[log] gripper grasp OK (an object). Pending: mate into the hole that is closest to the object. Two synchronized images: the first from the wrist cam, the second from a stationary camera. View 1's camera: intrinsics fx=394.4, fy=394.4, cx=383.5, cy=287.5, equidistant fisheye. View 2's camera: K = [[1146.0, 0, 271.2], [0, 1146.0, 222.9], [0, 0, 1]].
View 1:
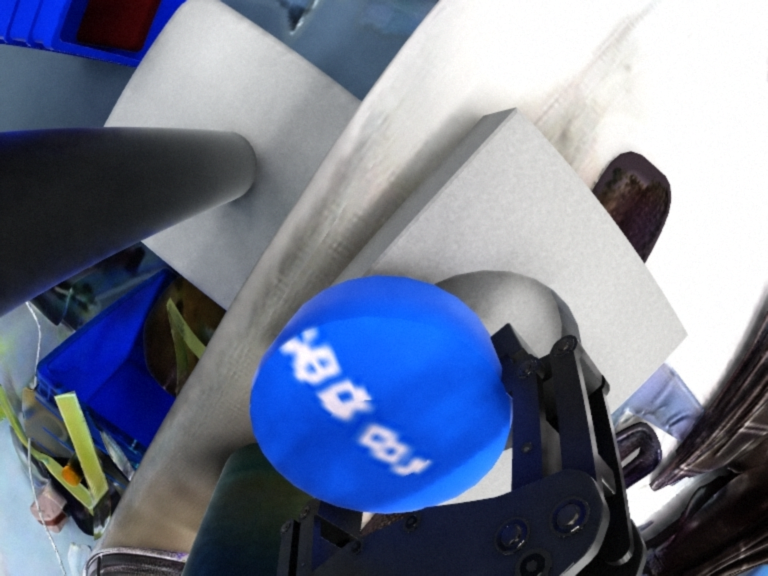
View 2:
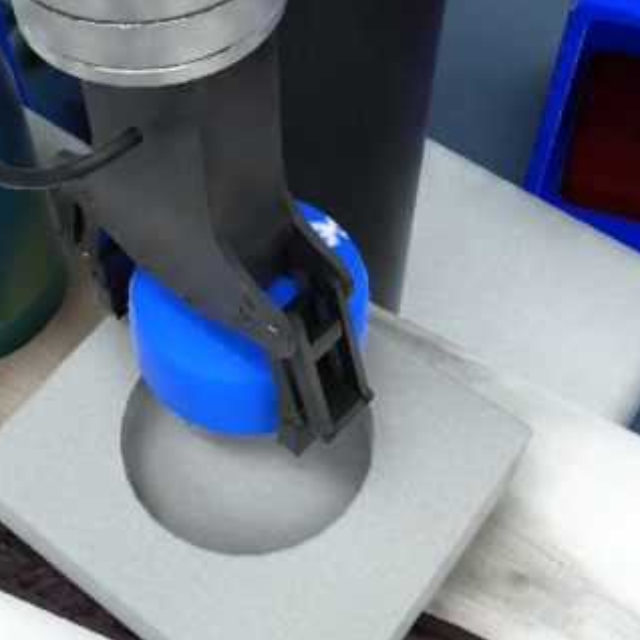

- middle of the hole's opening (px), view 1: (479,379)
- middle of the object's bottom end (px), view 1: (385,382)
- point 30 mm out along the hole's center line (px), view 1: (501,436)
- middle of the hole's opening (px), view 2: (247,430)
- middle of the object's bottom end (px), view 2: (248,333)
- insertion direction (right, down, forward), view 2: [0.02, 0.57, 0.82]
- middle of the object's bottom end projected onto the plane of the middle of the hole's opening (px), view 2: (249,338)
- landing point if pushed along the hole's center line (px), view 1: (384,376)

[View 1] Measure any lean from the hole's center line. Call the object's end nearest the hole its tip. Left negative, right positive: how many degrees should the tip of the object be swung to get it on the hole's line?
-4°

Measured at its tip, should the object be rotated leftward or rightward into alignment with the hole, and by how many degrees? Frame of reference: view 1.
Leftward, 4°

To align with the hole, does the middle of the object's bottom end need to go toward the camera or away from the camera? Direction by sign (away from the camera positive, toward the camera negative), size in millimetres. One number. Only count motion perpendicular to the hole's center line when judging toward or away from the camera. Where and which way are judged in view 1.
10

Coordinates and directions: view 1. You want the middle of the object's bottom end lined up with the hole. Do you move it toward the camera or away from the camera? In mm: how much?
away, 10 mm

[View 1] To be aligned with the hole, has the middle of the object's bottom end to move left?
no

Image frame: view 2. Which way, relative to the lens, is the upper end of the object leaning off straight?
Away from the lens

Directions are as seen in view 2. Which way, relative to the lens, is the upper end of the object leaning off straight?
Away from the lens
